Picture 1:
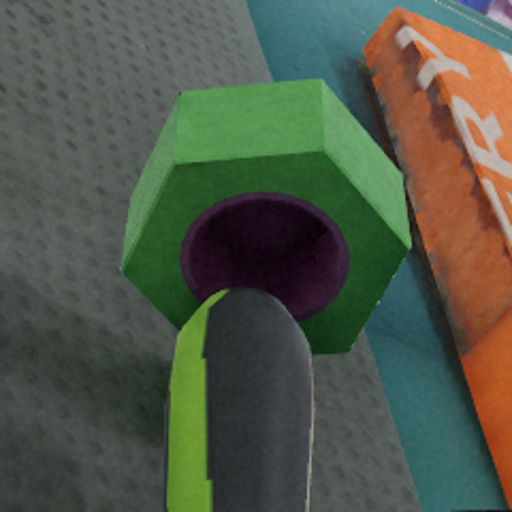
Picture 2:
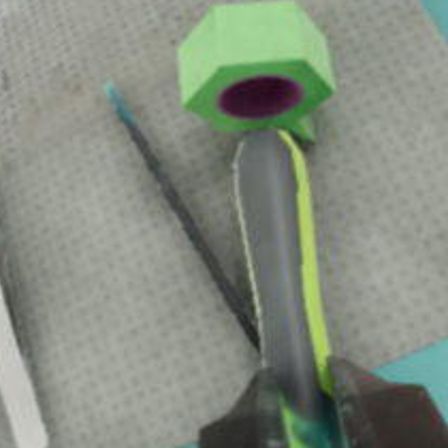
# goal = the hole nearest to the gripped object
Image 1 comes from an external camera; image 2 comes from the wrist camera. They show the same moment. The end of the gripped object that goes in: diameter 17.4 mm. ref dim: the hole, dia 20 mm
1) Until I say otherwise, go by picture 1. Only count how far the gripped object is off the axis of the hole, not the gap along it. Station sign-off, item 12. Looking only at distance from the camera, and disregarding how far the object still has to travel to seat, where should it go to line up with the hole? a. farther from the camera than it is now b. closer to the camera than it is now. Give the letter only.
b
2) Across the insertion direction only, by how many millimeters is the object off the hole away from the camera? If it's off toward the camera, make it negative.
+2.3 mm
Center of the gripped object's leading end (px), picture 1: (243, 319)
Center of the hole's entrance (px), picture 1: (264, 261)
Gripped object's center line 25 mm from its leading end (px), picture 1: (240, 464)
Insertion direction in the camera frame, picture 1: [0.06, -0.46, 0.89]
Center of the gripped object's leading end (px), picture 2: (264, 136)
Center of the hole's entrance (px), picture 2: (259, 98)
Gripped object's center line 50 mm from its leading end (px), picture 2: (294, 334)
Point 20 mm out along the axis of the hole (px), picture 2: (270, 170)
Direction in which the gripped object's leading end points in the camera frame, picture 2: [-0.14, -0.97, 0.20]
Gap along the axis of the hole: 9.1 mm
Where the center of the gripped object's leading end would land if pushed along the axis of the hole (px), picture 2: (260, 105)
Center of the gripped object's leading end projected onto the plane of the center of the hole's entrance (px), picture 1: (244, 275)
